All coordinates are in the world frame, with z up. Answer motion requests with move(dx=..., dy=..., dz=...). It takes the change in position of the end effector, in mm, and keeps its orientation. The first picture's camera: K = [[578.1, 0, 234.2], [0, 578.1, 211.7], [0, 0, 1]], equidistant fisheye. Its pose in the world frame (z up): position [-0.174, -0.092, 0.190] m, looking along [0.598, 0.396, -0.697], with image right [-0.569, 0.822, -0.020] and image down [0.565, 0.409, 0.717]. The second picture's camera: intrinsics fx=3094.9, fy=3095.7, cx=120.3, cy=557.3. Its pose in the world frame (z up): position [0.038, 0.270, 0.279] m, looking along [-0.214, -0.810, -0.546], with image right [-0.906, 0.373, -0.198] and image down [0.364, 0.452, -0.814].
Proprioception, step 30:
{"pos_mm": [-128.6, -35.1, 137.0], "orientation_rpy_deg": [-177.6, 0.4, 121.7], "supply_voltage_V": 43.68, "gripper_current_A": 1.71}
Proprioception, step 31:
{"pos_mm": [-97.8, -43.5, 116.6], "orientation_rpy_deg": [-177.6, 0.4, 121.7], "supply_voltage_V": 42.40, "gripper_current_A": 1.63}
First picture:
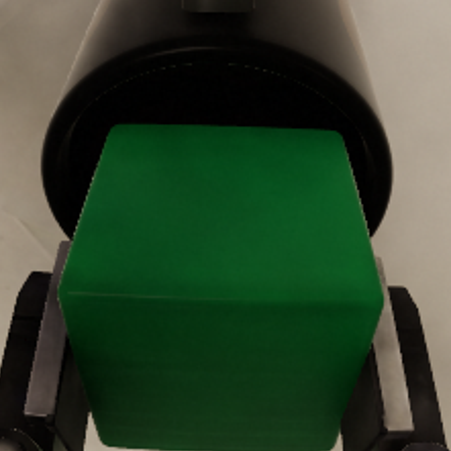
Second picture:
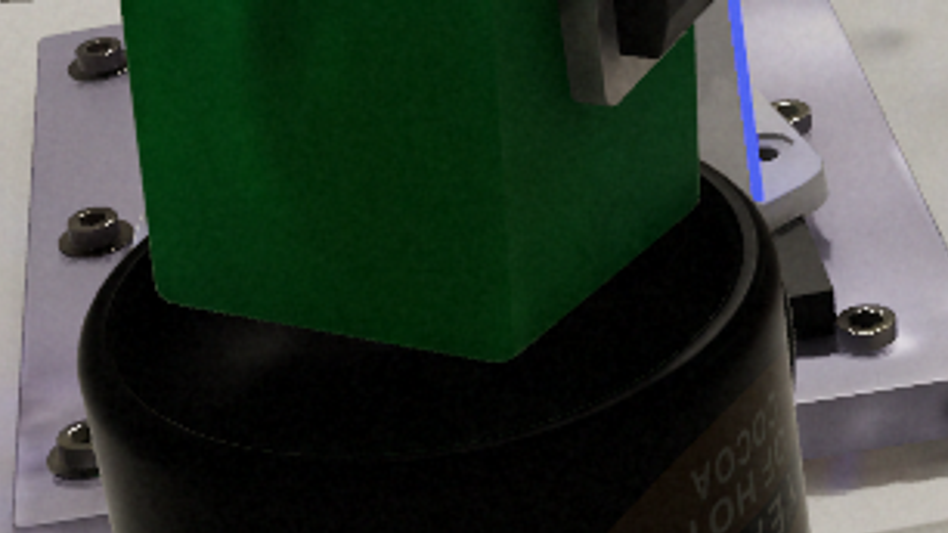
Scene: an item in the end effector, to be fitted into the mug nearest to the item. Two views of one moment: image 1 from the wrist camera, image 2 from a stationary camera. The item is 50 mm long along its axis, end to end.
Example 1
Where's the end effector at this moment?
[-97.8, -43.5, 116.6]
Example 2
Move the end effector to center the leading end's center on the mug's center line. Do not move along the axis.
move(dx=1.5, dy=-1.8, dz=0.0)
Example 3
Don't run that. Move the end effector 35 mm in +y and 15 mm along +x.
move(dx=15.0, dy=35.0, dz=0.0)
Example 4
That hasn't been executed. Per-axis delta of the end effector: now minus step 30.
[30.8, -8.4, -20.4]
